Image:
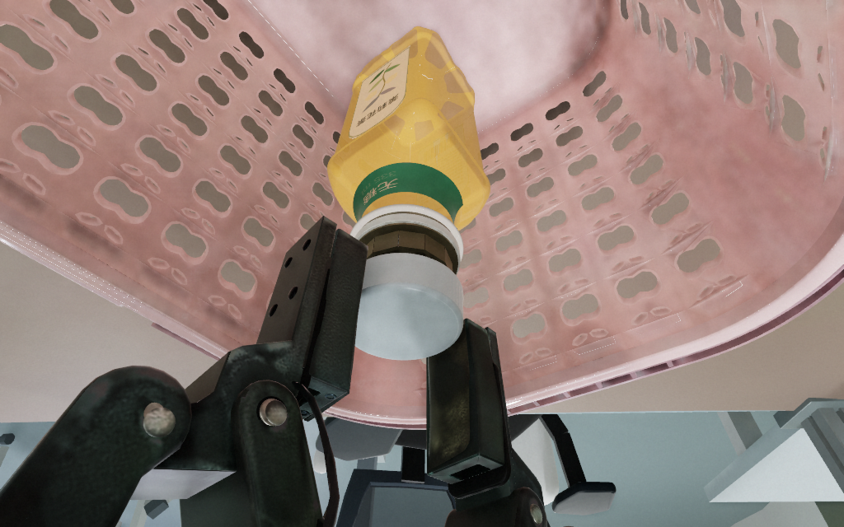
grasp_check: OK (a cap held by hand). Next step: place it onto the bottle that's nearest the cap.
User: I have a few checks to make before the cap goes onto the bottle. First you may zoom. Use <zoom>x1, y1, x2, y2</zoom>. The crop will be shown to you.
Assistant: <zoom>310, 190, 480, 360</zoom>
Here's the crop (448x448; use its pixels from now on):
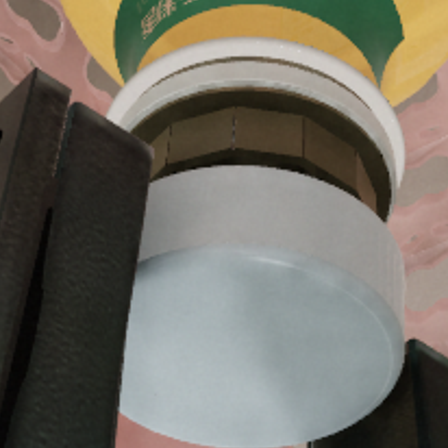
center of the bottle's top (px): [248, 242]
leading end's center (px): [245, 278]
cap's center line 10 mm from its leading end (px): [241, 343]
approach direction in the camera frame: [0.01, -0.71, 0.71]
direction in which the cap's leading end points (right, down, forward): [0.01, -0.71, 0.70]
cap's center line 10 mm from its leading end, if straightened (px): [241, 343]
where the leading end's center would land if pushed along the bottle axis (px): [248, 225]
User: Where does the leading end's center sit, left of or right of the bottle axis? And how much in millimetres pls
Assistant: left, 0.2 mm
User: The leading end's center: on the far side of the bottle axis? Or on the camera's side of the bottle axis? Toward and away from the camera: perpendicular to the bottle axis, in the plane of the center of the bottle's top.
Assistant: camera's side
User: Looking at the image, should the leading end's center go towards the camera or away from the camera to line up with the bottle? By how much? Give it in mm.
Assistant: away, 3.1 mm
